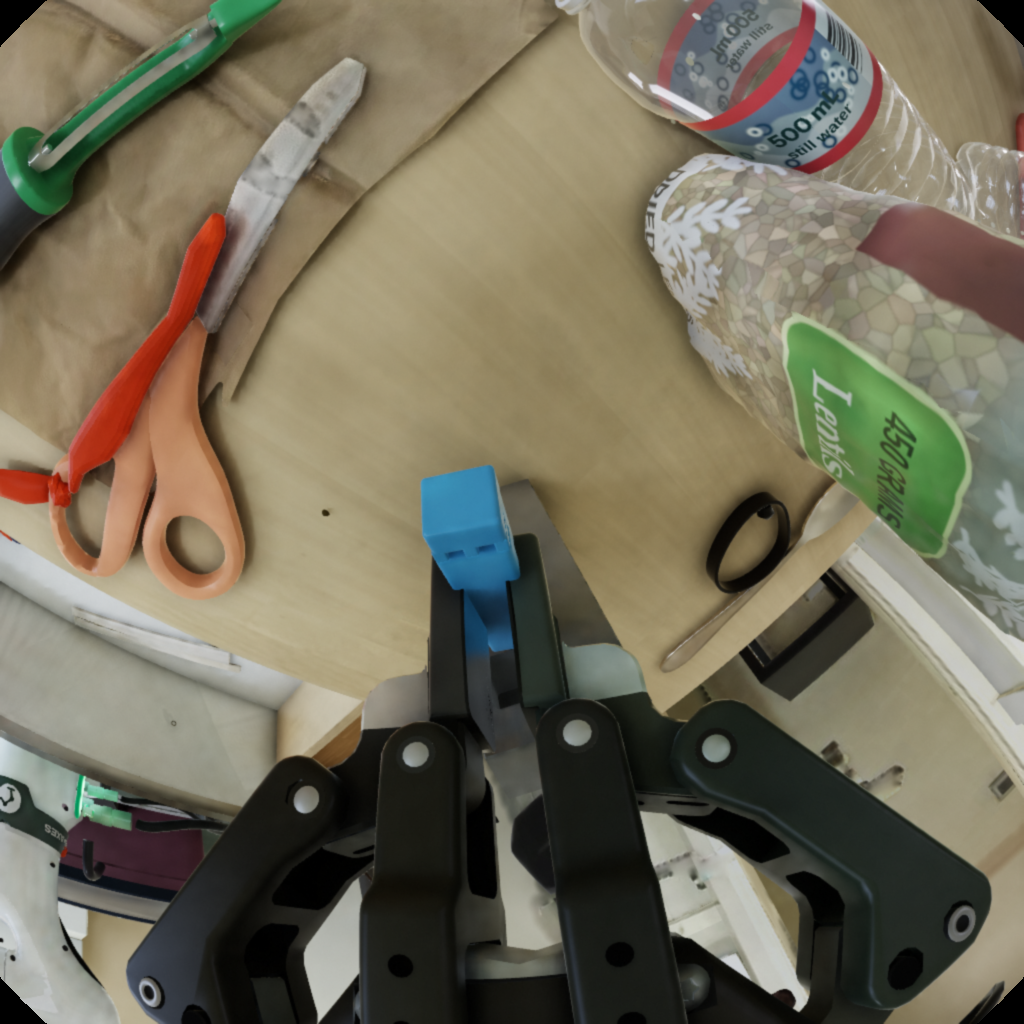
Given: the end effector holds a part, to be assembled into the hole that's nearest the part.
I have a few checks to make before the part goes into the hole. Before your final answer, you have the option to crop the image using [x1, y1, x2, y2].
[330, 440, 630, 740]
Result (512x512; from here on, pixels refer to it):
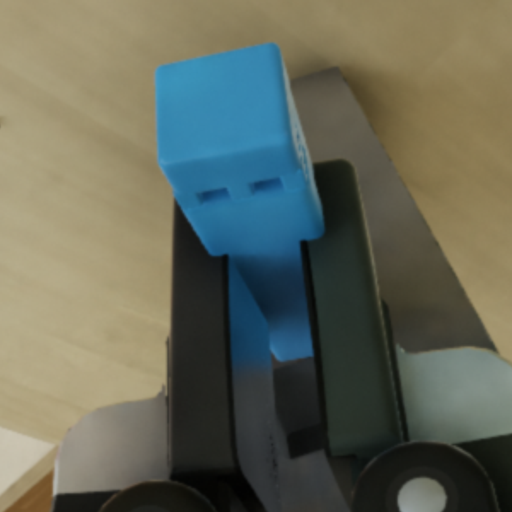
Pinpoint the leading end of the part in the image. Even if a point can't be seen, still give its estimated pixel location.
(314, 322)
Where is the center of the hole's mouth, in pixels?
(325, 399)
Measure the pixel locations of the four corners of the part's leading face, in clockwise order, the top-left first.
(269, 295), (348, 281), (360, 350), (278, 364)
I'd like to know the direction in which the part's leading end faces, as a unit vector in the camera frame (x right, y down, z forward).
[0.14, 0.53, 0.84]
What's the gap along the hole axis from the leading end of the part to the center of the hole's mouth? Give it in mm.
3.3 mm
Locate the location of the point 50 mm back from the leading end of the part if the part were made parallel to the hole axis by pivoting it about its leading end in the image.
(243, 49)
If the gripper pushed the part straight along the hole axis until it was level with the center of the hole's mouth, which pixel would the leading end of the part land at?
(317, 335)
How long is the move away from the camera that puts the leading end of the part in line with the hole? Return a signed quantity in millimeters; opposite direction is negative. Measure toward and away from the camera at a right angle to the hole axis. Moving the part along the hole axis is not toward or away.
-11.8
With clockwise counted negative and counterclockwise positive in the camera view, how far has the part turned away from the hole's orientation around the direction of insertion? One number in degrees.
-10°
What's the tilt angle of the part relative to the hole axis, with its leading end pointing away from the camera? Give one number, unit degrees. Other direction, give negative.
19
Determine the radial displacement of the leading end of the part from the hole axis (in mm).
11.9 mm
